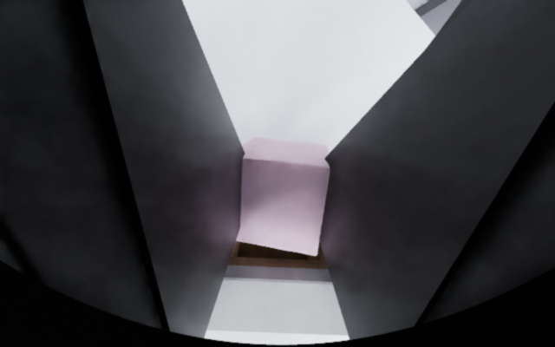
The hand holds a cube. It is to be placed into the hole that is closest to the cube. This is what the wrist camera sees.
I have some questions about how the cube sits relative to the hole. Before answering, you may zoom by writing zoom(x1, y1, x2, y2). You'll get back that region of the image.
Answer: zoom(180, 110, 380, 310)
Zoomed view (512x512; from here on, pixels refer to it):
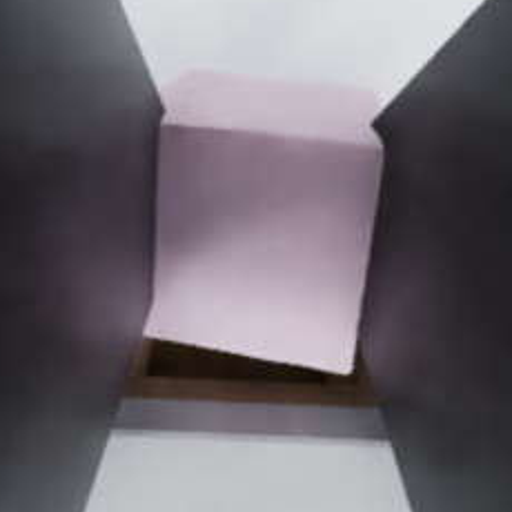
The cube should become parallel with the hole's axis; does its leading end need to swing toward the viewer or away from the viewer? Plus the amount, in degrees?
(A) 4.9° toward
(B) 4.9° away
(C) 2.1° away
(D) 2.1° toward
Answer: C
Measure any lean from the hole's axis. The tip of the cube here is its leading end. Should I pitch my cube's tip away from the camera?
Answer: Yes.
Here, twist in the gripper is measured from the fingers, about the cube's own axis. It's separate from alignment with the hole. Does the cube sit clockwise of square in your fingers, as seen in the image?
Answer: Yes
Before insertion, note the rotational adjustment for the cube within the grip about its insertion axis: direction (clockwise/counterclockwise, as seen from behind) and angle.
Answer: Counterclockwise, 10.8°
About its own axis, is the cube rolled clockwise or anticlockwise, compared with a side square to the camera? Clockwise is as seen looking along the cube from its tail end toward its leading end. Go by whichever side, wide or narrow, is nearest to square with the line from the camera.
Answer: clockwise
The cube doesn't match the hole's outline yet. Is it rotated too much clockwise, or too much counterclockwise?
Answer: It's rotated too much clockwise.
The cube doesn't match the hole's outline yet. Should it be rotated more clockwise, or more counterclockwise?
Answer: It should be rotated more counterclockwise.
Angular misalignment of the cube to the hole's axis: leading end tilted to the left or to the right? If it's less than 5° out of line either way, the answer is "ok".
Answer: ok
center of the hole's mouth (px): (242, 305)
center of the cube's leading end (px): (252, 291)
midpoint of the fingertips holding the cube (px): (249, 185)
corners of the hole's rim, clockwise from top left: (155, 247), (331, 256), (362, 386), (118, 375)
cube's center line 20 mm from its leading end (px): (261, 185)
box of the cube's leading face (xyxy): [117, 231, 355, 379]
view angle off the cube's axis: 55.9°
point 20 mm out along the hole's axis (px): (249, 205)
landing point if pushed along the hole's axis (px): (251, 308)
